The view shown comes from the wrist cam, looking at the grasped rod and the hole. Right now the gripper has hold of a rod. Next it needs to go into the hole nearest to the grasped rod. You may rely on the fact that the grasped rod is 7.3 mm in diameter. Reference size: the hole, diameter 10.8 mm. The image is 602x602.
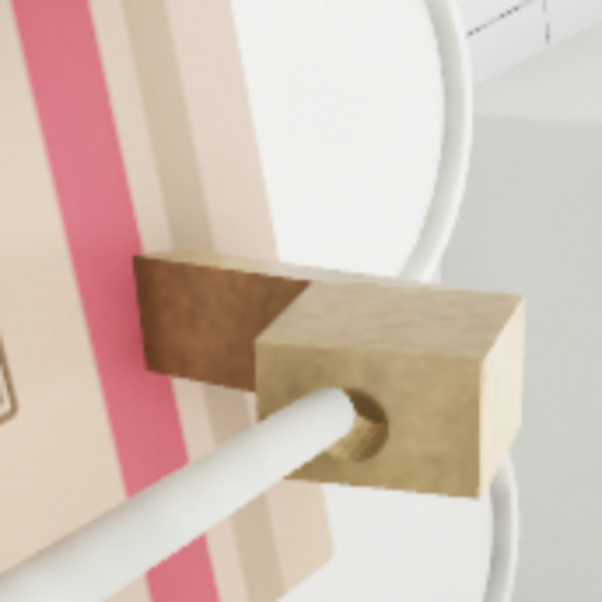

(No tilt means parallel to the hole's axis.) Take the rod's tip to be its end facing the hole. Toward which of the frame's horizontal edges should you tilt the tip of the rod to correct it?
Toward the top edge
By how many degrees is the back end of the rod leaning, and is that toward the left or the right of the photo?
2.6°, toward the left.
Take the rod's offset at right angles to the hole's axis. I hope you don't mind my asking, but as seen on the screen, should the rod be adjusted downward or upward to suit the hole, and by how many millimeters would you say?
Downward, 2.4 mm
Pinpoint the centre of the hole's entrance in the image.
(350, 425)
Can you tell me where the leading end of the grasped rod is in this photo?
(328, 413)
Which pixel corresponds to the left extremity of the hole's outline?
(312, 420)
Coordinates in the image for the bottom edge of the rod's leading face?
(326, 439)
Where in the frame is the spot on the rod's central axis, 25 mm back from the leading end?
(265, 453)
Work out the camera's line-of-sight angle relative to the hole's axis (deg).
26.4
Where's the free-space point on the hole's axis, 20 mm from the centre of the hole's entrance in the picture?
(308, 481)
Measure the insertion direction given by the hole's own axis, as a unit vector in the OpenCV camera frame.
[0.35, -0.35, 0.87]
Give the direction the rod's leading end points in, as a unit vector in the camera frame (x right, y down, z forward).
[0.39, -0.19, 0.90]
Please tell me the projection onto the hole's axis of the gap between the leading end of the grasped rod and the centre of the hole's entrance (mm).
2.5
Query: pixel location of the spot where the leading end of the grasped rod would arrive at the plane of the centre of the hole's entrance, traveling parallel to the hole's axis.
(333, 407)
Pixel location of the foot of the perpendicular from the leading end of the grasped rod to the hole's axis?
(345, 431)
